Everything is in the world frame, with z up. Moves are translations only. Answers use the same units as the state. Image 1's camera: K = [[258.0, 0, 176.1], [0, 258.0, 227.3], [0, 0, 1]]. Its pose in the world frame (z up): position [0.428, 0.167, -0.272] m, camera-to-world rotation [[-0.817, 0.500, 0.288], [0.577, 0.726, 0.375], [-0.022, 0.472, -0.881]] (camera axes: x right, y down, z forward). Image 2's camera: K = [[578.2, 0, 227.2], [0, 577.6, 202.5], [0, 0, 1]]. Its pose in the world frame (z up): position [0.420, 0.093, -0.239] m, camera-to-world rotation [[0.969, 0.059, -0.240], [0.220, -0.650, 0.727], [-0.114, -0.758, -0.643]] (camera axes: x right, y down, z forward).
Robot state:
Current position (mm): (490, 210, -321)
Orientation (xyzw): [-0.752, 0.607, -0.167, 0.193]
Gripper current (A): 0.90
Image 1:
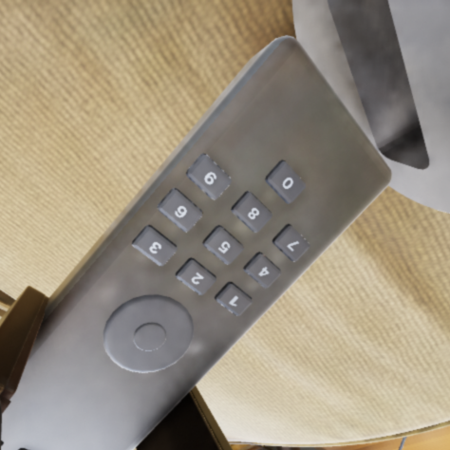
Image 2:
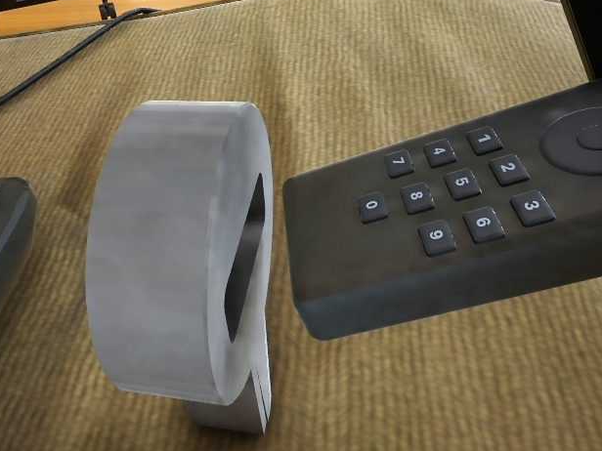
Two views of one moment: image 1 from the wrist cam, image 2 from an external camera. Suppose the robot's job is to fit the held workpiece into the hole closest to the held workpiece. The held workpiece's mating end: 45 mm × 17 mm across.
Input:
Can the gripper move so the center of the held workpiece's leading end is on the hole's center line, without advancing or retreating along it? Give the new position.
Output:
(490, 210, -321)
